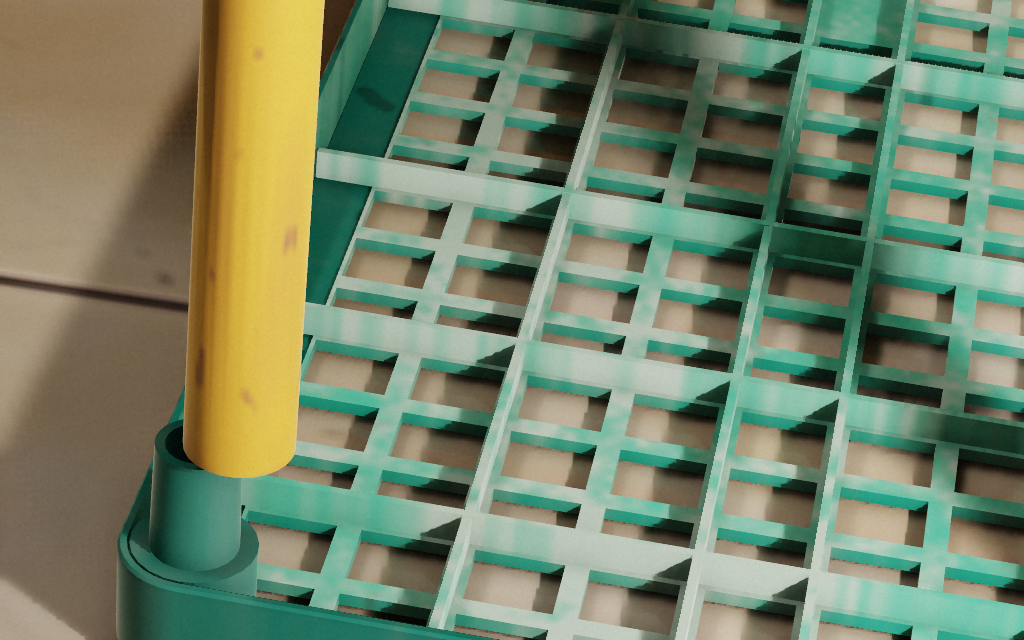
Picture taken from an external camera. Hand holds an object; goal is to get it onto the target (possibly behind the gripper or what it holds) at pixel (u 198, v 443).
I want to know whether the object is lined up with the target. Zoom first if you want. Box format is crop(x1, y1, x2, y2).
crop(0, 140, 460, 600)
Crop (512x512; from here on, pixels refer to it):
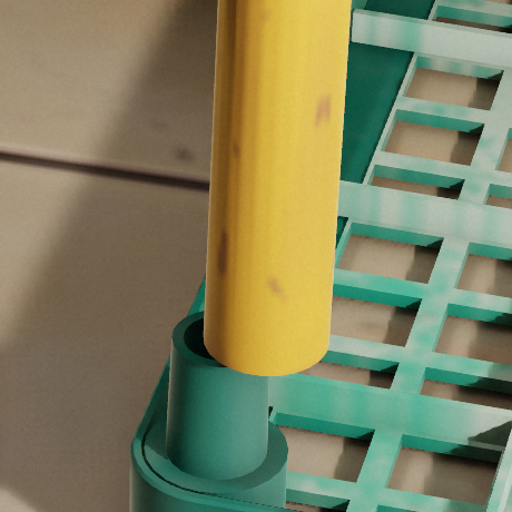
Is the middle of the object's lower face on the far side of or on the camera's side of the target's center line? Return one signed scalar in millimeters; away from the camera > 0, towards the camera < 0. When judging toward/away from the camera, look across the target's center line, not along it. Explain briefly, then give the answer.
Lower end at [266, 339], target at [221, 338]
Gap along the axis ≈ 5.3 mm
Pushed straight on, it lands at [264, 367]
Its miss has a component of 27.1 px towards the camera
Scale that way ≈ 3.77 px/mm
Offset = 27.1 / 3.77 = 7.2 mm
Answer: -7.2
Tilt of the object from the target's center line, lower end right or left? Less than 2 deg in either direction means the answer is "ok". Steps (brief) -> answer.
Lower end at [266, 339]
50 mm back along its center line: [281, 65]
If it were straight, that would be at [280, 68]
The difference has a component of 0.5 px right
At about 6.73 px/mm, that's 0.5 / 6.73 = 0.1 mm
Its upper end leans asin(0.1 / 50) = 0° that way
Answer: ok
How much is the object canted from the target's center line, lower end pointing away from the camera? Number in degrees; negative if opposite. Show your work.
Lower end at [266, 339]
50 mm back along its center line: [281, 65]
If it were straight, that would be at [280, 68]
The difference has a component of 3.3 px away from the camera
At about 3.58 px/mm, that's 3.3 / 3.58 = 0.9 mm
Its upper end leans asin(0.9 / 50) = 1° that way, so its lower end points towards the camera
Answer: -1
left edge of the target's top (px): [171, 335]
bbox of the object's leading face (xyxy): [203, 304, 329, 376]
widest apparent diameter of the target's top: 99 px
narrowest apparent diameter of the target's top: 58 px
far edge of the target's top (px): [223, 308]
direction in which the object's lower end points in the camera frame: [-0.09, 0.84, 0.54]
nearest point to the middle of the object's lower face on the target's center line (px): [222, 310]
